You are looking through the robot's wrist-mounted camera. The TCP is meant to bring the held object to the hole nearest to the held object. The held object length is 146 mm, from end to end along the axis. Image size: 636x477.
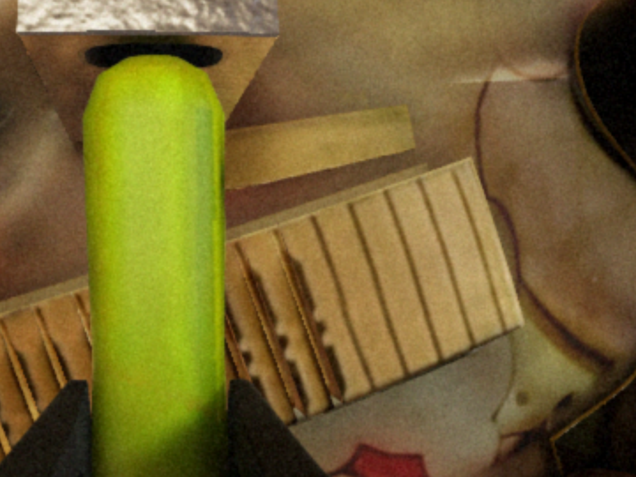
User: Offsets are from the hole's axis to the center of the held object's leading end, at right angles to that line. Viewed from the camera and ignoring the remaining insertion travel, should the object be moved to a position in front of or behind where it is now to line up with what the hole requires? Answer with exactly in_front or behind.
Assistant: behind

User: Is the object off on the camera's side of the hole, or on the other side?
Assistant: the camera's side
